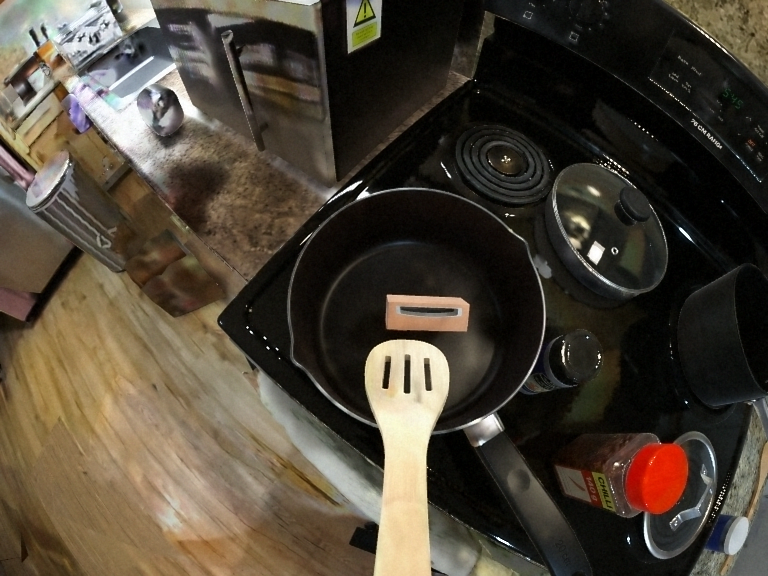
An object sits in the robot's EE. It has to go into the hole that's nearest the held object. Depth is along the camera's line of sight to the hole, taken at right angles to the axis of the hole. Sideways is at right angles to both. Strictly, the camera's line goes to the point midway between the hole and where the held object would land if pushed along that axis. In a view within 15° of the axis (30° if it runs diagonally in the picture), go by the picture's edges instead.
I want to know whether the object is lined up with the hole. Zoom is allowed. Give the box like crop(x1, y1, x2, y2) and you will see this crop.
crop(270, 270, 550, 550)
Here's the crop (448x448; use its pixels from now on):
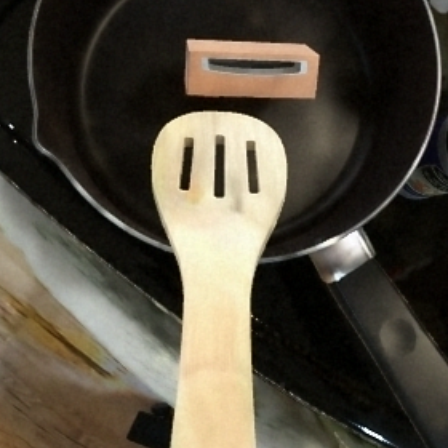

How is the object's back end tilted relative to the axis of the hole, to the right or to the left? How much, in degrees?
10 degrees left

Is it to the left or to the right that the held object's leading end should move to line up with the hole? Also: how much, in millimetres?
25.8 mm right

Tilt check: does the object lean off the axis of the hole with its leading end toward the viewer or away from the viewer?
toward

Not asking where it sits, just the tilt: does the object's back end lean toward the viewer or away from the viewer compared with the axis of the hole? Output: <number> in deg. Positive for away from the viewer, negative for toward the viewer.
8

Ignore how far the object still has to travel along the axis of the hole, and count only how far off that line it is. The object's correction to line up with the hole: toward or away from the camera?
Toward

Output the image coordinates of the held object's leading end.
[220, 115]

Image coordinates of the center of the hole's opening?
[255, 67]

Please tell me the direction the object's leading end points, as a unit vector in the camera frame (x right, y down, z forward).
[0.07, -0.35, 0.93]

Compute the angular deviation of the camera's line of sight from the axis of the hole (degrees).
16

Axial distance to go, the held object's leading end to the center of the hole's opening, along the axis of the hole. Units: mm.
Unclear from this far: probably 0 to 27 mm. A closer look would help.

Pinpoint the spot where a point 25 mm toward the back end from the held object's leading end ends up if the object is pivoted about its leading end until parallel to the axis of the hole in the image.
[225, 132]

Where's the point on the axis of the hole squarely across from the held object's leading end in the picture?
[255, 68]

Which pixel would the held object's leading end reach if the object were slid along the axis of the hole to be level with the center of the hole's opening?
[220, 114]

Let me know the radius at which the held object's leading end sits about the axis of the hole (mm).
29.5
